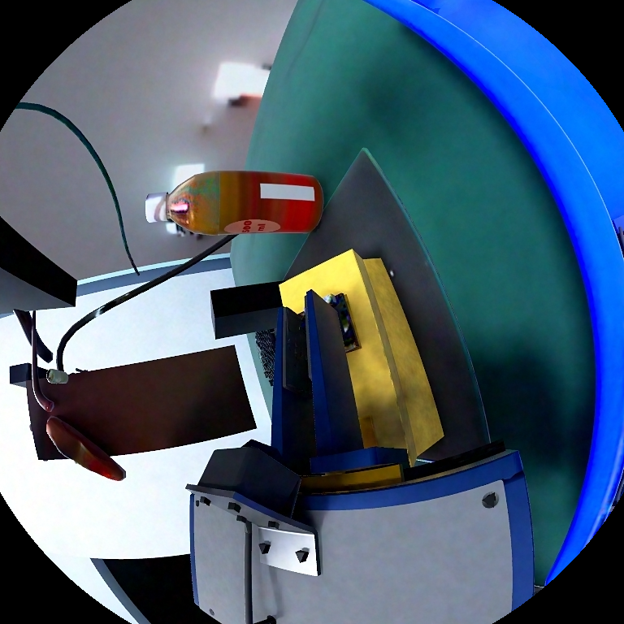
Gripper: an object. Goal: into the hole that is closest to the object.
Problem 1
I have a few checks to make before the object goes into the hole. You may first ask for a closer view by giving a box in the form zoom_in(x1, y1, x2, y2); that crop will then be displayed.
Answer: zoom_in(260, 270, 380, 390)
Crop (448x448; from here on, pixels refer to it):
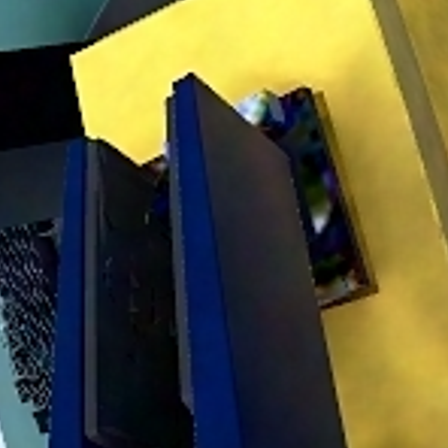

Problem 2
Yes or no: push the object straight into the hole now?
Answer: No. Swing the object's rear end 3 degrees to the near side, pivoting on its leading end. Turn it 2 degrees clockwise, as seen from its rear end. Then slide it straight in.

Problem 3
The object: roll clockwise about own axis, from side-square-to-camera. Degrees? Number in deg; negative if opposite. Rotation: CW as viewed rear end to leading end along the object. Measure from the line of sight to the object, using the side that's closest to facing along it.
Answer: -31

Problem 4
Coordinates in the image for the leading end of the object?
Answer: (251, 222)

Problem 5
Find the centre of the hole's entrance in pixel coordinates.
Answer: (258, 221)

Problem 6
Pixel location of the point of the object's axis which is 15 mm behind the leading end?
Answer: (207, 212)

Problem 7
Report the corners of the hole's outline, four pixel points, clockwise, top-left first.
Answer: (151, 158), (322, 88), (380, 292), (195, 348)

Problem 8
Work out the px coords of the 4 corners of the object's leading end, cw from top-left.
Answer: (149, 167), (311, 89), (370, 286), (192, 350)

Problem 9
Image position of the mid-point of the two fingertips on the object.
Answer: (179, 154)

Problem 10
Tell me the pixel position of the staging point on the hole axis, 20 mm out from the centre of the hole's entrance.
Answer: (204, 211)

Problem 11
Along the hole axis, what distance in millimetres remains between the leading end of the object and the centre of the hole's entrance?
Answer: 1.7 mm

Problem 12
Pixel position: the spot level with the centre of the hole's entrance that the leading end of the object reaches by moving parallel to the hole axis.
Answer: (255, 223)

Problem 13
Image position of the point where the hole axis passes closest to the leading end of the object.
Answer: (253, 220)
